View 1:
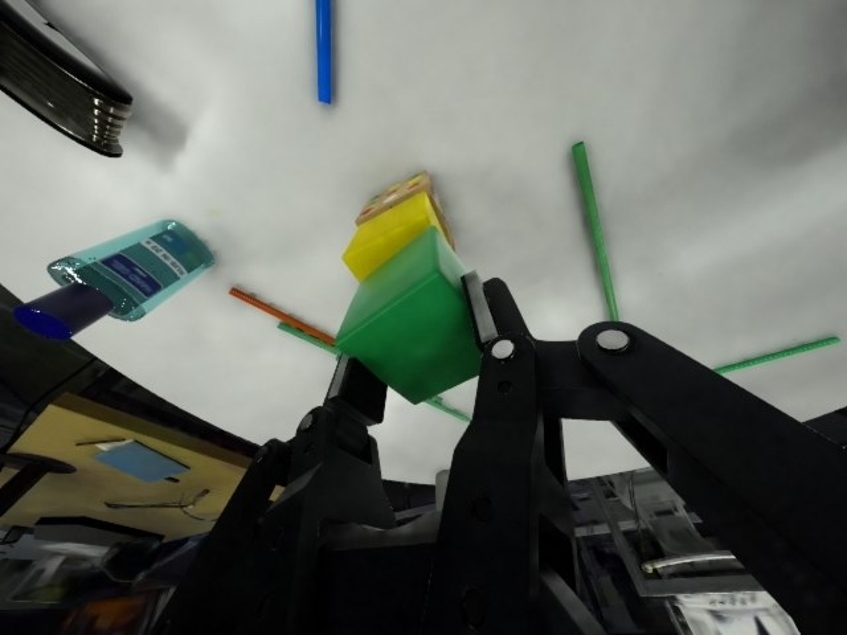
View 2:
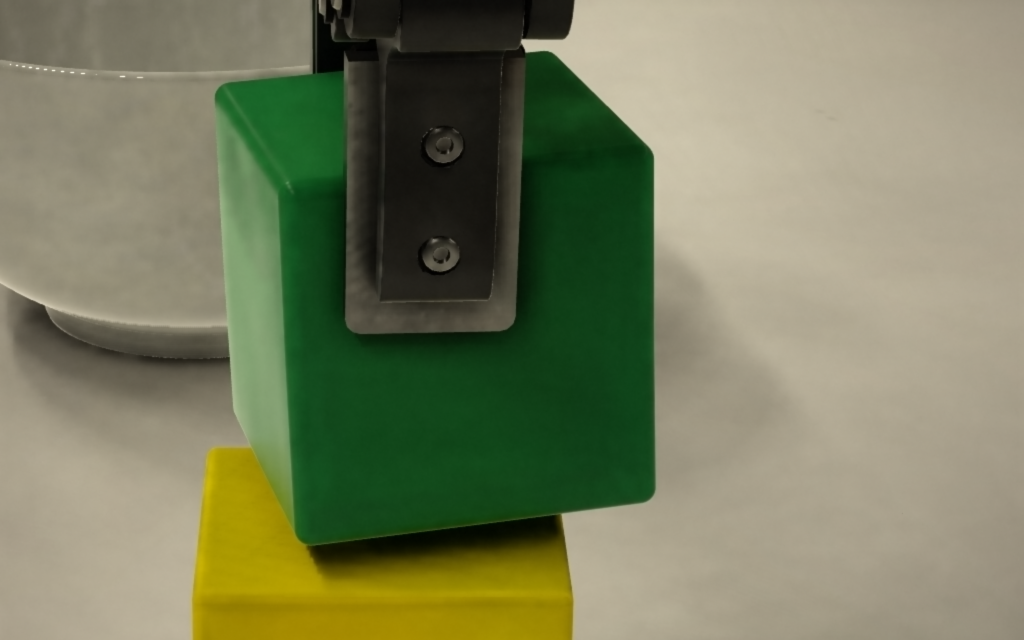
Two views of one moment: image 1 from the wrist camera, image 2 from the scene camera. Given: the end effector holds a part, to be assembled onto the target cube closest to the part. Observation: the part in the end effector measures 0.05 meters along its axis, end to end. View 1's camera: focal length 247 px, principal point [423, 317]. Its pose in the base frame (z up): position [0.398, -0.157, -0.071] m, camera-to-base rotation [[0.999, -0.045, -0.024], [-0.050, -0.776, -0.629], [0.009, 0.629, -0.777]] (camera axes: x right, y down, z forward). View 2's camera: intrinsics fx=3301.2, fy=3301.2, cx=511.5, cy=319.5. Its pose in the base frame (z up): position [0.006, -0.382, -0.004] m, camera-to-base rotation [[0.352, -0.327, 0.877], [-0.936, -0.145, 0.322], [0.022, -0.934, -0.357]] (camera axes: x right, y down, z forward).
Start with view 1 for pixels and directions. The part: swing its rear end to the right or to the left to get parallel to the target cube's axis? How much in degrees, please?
1 degree right
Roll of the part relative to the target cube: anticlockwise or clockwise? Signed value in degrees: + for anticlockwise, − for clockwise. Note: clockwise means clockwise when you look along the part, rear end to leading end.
+12
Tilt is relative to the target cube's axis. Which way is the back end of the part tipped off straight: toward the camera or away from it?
The back end is tipped toward the camera.
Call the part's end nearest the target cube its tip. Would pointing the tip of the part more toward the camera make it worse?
No
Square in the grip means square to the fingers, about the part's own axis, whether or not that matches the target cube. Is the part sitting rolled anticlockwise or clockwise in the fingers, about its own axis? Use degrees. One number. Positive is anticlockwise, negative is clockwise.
+7
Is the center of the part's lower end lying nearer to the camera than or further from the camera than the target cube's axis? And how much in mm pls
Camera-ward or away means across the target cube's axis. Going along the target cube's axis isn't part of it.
3 mm further
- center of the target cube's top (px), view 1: [404, 277]
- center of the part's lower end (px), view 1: [423, 287]
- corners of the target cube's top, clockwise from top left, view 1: [339, 258], [426, 214], [463, 294], [389, 323]
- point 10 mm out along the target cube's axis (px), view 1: [403, 287]
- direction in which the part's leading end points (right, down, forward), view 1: [0.00, -0.59, 0.81]
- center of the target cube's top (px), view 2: [381, 515]
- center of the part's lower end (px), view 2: [438, 460]
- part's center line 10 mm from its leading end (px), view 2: [435, 393]
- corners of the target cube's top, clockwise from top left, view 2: [206, 443], [554, 444], [575, 595], [189, 595]
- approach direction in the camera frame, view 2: [-0.02, 0.93, 0.36]
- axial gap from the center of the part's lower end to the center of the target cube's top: 5 mm
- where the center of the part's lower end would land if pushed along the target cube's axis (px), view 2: [437, 493]
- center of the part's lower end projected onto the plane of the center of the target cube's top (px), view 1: [423, 283]
